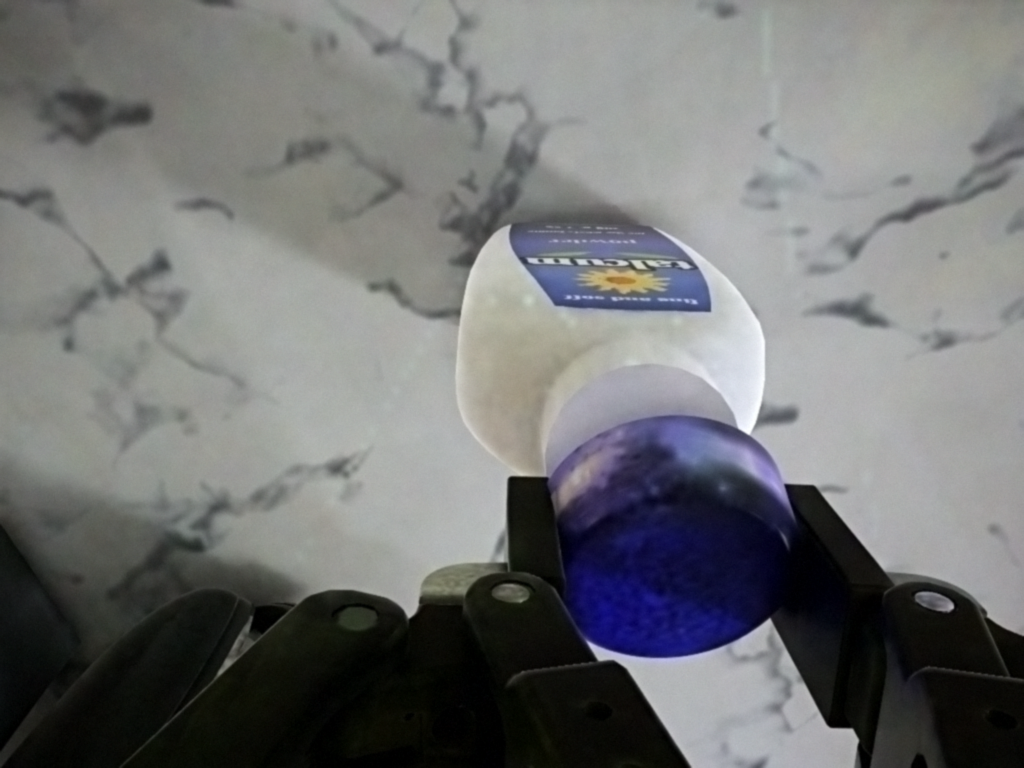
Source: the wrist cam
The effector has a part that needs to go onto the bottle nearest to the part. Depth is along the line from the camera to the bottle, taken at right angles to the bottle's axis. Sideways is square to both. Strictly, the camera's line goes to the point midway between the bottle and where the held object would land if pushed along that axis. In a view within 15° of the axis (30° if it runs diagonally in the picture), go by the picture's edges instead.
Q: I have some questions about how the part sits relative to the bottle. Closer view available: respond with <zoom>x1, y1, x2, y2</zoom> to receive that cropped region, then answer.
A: <zoom>470, 270, 870, 670</zoom>
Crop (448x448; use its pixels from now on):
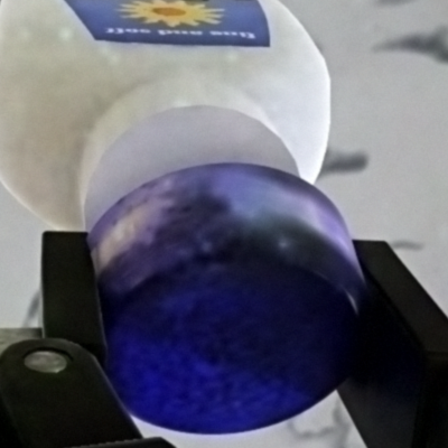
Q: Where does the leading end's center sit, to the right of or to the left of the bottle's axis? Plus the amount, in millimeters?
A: 0 mm
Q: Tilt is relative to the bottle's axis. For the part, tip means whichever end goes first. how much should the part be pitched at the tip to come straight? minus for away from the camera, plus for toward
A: -17.0°
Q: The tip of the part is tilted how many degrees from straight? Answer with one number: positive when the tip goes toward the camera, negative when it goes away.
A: +17.0°
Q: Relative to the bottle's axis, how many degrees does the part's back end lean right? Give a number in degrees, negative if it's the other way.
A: -7.3
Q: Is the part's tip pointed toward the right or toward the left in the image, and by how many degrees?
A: Toward the right, 7.3°
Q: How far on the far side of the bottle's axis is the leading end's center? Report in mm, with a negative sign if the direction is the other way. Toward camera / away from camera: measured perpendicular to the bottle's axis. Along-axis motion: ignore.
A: 0
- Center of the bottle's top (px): (194, 210)
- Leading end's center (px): (213, 267)
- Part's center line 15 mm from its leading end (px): (227, 344)
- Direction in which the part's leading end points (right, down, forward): [-0.02, -0.60, 0.80]
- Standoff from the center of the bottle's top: 21 mm
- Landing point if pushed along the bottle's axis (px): (192, 213)
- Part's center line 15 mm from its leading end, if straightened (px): (231, 315)
